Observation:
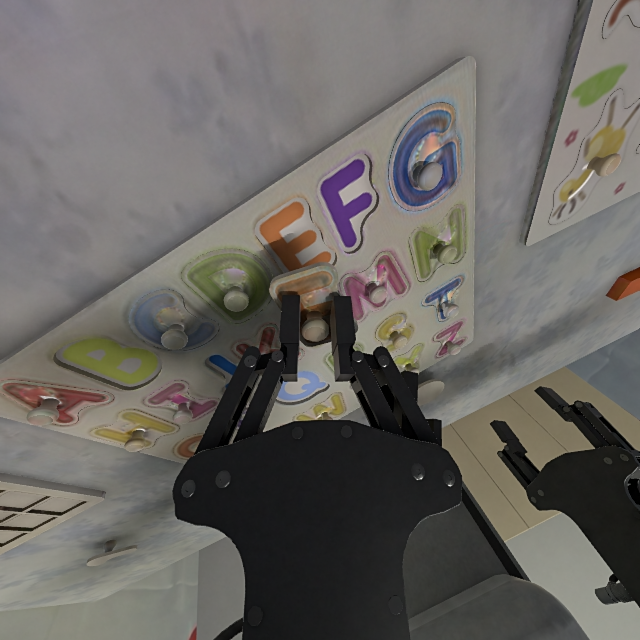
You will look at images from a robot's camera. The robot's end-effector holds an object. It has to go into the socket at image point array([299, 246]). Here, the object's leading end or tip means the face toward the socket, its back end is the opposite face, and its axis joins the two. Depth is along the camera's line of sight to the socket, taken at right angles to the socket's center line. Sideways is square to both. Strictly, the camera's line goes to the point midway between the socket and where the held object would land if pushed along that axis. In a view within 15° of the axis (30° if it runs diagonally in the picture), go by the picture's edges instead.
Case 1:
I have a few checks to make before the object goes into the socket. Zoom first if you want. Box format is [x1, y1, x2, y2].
[150, 100, 440, 390]
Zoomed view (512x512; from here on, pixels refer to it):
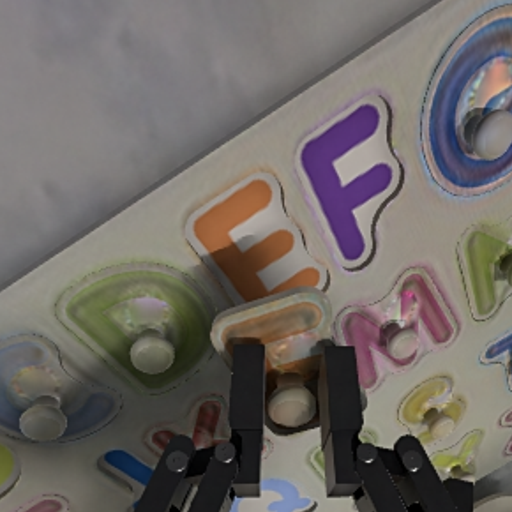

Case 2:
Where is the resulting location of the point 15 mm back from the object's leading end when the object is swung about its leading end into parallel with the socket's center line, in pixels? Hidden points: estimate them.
(313, 401)

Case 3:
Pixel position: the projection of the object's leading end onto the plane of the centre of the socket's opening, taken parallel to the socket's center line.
(261, 304)

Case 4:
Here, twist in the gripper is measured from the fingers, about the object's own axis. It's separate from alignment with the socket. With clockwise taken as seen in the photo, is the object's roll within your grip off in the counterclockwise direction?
Yes

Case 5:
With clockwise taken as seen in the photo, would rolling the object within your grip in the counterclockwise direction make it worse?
Yes

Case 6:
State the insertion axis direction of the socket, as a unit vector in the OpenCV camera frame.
[-0.32, -0.61, 0.73]

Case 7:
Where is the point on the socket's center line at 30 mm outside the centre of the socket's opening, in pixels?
(294, 305)

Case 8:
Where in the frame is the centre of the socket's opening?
(264, 259)

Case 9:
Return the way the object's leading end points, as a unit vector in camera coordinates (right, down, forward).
[-0.05, -0.69, 0.73]

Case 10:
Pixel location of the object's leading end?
(294, 366)

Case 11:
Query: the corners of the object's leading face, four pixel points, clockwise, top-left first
(201, 318), (321, 275), (370, 405), (275, 432)

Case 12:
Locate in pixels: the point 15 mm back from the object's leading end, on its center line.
(297, 406)

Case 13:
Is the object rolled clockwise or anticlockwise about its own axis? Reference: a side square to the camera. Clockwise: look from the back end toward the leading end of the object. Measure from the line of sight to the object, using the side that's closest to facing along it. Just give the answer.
Anticlockwise

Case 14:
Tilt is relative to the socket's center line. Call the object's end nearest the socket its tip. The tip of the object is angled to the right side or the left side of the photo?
It is angled to the right side.

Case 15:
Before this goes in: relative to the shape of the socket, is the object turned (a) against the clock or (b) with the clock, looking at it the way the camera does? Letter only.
b

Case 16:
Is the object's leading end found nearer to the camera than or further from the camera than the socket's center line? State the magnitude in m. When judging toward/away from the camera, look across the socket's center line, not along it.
Further, 0.0130 m

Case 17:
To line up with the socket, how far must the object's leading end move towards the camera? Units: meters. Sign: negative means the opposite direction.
0.0130
